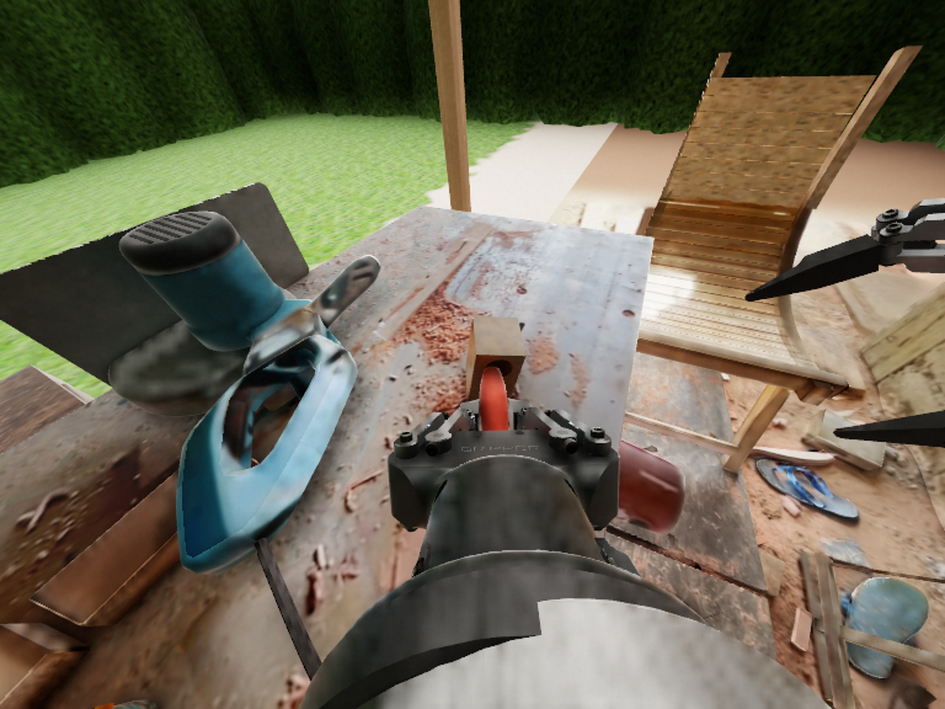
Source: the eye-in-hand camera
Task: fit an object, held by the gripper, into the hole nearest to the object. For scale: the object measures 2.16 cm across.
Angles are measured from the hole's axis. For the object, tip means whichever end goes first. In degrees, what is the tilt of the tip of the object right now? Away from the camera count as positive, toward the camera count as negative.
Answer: -5°

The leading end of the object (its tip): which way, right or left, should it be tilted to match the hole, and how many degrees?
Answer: Left, 4°

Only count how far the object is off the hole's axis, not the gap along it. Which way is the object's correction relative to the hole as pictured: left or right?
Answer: Right

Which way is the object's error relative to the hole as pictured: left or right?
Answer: Left

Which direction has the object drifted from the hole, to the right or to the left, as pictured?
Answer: It has drifted to the left.
